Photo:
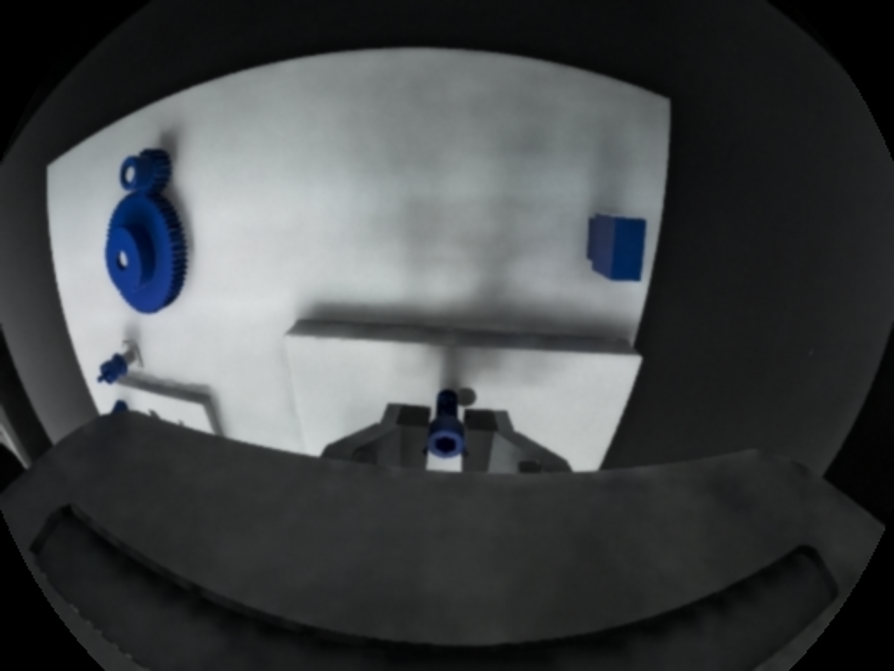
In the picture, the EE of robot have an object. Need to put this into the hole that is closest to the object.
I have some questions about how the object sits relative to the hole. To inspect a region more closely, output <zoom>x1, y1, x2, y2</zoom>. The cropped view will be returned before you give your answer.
<zoom>360, 290, 540, 470</zoom>
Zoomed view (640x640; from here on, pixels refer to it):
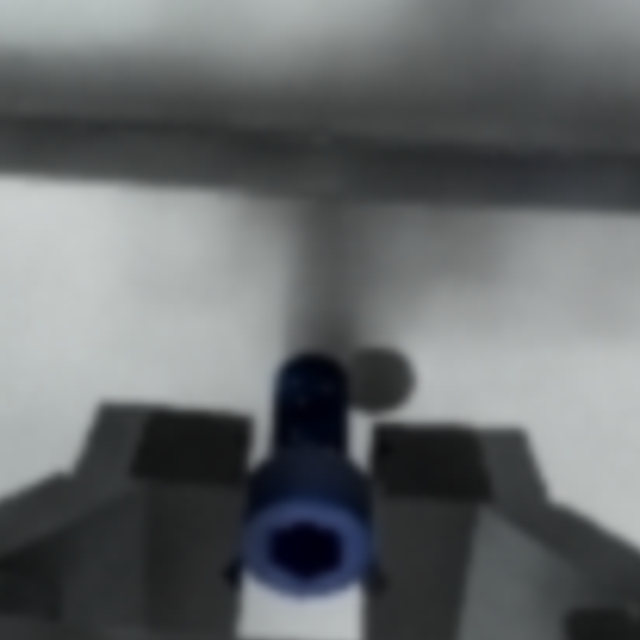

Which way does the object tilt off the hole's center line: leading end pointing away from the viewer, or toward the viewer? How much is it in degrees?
away, 1°

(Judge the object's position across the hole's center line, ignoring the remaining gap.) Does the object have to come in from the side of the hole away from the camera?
No

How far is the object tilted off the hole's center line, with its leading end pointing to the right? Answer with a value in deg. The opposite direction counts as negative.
1

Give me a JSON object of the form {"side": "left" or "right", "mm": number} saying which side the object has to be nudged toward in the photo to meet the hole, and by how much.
{"side": "right", "mm": 7.1}

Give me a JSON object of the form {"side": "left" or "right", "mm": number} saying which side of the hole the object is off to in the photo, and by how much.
{"side": "left", "mm": 7.1}
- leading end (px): [311, 380]
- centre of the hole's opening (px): [375, 381]
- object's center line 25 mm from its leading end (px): [306, 528]
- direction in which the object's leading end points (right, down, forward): [0.02, -0.39, 0.92]
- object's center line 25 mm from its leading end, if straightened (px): [310, 531]
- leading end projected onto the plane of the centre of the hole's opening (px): [311, 369]
